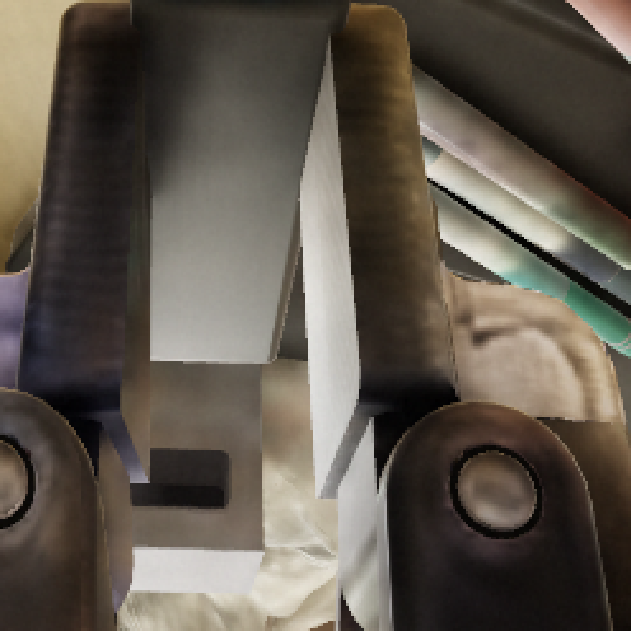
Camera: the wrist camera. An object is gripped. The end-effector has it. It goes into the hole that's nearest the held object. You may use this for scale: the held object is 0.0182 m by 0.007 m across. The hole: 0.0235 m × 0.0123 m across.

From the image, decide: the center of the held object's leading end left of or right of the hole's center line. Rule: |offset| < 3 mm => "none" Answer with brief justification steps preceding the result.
Leading end at [207, 343], hole at [173, 477]
Gap along the axis ≈ 81.7 mm
Pushed straight in, it lands at [193, 517]
Its miss has a component of 21.2 px right
Scale that way ≈ 4.87 px/mm
Offset = 21.2 / 4.87 = 4.4 mm
So: Right
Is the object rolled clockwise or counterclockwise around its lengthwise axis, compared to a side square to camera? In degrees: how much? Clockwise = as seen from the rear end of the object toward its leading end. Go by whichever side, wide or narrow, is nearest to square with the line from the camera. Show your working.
Across its leading end, its midline runs from [138, 341] to [275, 344]
Square to the camera, that would run from [138, 336] to [276, 349]
So it's rolled about 4° counterclockwise
So: 4° counterclockwise
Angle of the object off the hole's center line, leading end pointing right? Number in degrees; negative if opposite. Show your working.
Leading end at [207, 343]
50 mm back along its center line: [232, 64]
If it were straight, that would be at [226, 97]
The difference has a component of 4.9 px right
At about 11.17 px/mm, that's 4.9 / 11.17 = 0.4 mm
Its rear end leans asin(0.4 / 50) = 0° that way
So: 0
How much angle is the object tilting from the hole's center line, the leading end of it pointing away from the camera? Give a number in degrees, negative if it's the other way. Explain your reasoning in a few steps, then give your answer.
If it were straight, the object would be seen about 26° from end-on
It's seen about 30° from end-on
Its rear end leans 30 - 26 = 4° away from the camera, so its leading end points towards the camera
So: -4
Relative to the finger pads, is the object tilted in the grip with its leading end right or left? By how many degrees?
1° left
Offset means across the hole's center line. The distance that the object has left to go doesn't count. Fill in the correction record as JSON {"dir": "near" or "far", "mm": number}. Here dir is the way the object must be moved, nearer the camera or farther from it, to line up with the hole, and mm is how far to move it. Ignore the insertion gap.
{"dir": "far", "mm": 8.1}
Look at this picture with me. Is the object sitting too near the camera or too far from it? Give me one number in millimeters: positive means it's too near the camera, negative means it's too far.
+8.1 mm
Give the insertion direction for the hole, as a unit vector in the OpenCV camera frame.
[-0.02, 0.53, 0.85]
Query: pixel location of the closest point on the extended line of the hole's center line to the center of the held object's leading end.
[177, 287]
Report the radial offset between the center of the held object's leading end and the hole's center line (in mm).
9.2
